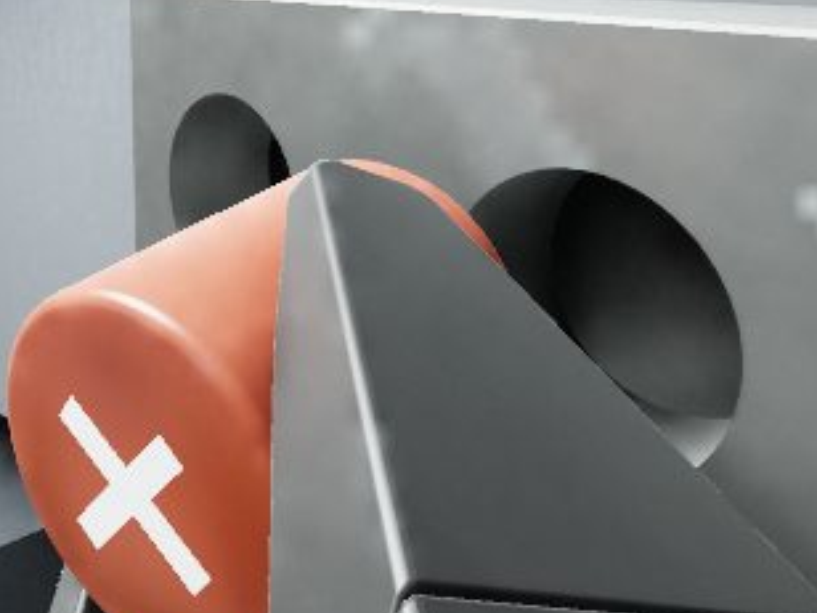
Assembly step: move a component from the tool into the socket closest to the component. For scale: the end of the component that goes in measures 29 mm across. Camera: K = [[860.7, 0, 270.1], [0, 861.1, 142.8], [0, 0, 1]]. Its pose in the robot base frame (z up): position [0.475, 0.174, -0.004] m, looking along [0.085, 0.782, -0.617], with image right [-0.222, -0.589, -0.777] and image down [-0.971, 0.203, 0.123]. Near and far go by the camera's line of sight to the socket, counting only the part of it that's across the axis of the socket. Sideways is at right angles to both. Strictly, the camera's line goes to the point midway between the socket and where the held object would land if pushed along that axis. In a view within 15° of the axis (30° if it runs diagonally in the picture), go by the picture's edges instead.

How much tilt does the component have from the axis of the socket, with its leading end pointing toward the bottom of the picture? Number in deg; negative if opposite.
-12
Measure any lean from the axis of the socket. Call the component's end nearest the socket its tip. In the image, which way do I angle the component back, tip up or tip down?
Tip down
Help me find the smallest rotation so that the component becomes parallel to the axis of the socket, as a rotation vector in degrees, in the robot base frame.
[-11, 9, 0]
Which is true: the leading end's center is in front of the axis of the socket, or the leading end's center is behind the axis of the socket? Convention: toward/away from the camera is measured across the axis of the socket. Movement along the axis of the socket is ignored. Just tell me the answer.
Behind
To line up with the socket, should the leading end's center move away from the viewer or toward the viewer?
Toward
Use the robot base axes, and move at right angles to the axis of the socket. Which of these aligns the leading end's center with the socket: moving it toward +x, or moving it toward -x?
-x
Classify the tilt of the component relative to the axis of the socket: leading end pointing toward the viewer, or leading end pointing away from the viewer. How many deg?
8 degrees away
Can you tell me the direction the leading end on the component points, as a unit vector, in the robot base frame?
[0.16, 0.18, -0.97]
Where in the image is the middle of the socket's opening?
[572, 326]
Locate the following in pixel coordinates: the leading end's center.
[378, 300]
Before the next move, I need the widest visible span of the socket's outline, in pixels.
345
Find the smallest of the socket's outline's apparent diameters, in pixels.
268
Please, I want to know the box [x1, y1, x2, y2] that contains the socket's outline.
[445, 168, 742, 487]
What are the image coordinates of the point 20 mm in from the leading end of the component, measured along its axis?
[246, 397]
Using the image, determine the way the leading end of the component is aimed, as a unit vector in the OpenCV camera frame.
[0.61, -0.24, 0.76]
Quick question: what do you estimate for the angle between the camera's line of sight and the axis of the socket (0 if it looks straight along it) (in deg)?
37
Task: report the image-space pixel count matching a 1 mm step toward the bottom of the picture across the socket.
11.5
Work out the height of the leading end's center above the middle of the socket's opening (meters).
0.0113
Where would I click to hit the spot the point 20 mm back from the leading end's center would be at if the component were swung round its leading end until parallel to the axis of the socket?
[205, 358]
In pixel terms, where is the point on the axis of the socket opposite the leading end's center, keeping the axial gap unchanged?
[496, 360]
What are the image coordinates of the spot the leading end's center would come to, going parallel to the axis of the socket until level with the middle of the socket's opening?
[454, 274]
